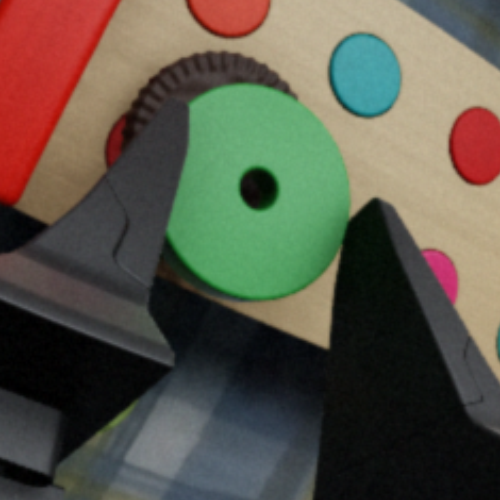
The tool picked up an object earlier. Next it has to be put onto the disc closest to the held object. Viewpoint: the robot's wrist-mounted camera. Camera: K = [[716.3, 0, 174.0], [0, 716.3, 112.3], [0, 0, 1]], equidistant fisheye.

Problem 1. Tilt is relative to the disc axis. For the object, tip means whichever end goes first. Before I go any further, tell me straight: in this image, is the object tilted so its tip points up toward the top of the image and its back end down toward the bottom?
No
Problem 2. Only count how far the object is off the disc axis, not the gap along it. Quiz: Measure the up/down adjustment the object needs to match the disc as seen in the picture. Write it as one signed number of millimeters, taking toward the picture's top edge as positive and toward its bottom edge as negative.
+10 mm
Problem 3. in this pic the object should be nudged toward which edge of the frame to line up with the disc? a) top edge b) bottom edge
a
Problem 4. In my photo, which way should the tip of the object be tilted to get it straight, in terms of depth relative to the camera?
Away from the camera
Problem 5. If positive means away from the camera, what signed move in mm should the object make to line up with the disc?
+3 mm
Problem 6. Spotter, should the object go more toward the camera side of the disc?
No
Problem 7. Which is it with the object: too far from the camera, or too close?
Too close to the camera, 3 mm.
